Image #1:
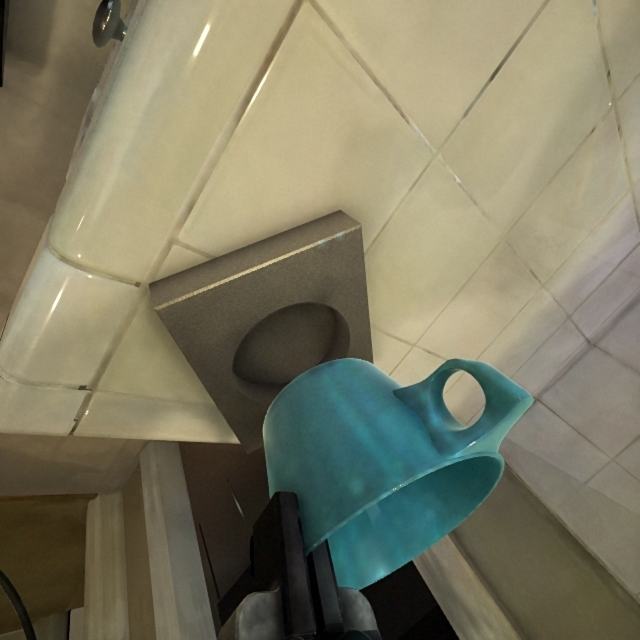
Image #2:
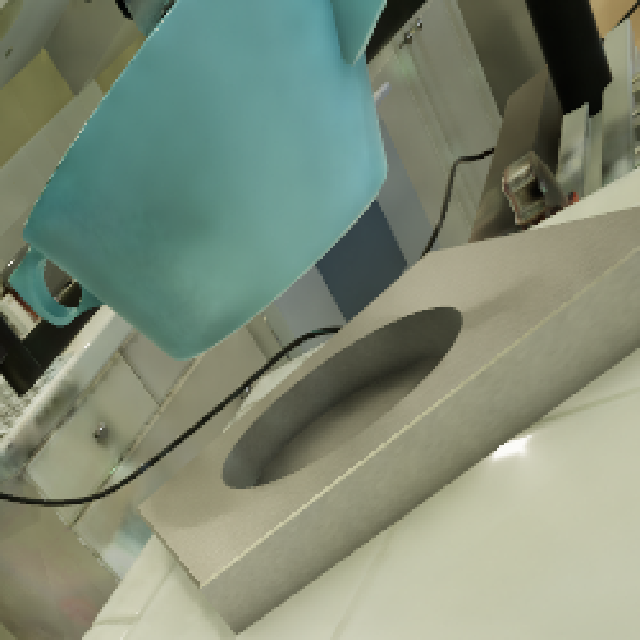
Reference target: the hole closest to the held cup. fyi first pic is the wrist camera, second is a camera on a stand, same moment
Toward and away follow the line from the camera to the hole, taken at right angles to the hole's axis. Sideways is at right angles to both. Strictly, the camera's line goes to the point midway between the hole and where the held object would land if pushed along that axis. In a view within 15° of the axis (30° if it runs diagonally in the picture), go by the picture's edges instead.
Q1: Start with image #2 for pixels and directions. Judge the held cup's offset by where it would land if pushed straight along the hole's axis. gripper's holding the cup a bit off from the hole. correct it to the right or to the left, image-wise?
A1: to the left
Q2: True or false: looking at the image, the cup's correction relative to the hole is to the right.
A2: False
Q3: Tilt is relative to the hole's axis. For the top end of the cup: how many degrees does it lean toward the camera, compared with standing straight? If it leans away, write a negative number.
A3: -1.6°
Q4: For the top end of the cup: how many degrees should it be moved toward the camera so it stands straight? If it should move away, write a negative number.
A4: +1.6°
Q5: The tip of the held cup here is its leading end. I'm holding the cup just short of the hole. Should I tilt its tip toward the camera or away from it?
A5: Away from the camera.
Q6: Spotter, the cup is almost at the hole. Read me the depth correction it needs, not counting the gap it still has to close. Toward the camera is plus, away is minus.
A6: +2.5 mm
